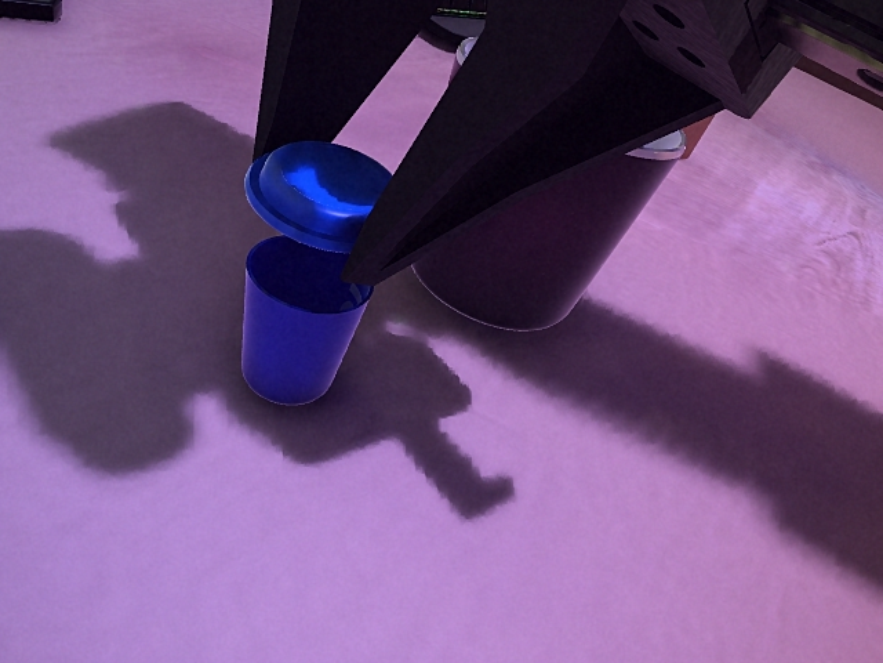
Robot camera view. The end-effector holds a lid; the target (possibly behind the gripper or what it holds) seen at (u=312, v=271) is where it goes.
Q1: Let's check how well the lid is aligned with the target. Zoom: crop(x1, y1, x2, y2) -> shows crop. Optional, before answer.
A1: crop(210, 80, 490, 360)
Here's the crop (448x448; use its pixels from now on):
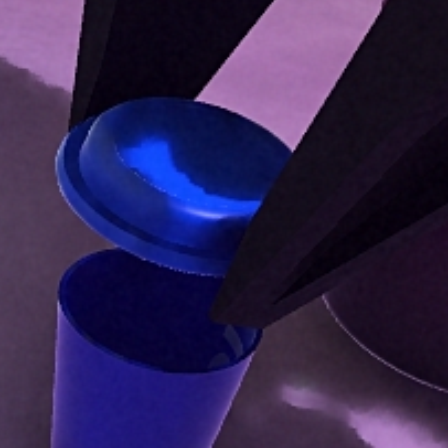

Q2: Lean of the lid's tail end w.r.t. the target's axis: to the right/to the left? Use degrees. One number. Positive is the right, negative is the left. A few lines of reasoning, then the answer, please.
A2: Lower end at (193, 195)
10 mm back along its center line: (207, 134)
If it were straight, that would be at (209, 132)
The difference has a component of 0.7 px to the left
At about 7.5 px/mm, that's 0.7 / 7.5 = 0.1 mm
Its tail end leans asin(0.1 / 10) = 1° that way, so its lower end points to the right
=> -1

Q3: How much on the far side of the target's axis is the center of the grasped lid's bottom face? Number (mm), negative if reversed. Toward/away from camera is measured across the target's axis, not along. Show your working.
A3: Lower end at (193, 195), target at (163, 306)
Gap along the axis ≈ 17.8 mm
Pushed straight on, it lands at (169, 294)
Its miss has a component of 13.2 px further from the camera
Scale that way ≈ 3.79 px/mm
Offset = 13.2 / 3.79 = 3.5 mm
=> 3.5

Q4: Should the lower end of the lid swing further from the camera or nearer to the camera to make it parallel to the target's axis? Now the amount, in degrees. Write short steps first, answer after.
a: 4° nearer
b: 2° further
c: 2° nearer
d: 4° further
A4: If it were straight, the lid would be seen about 61° from end-on
It's seen about 57° from end-on
Its tail end leans 61 - 57 = 4° nearer to the camera, so its lower end points further from the camera
=> a
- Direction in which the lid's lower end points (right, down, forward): [-0.31, 0.69, 0.65]
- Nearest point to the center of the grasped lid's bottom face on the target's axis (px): (188, 206)
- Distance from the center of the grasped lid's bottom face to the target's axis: 3.5 mm
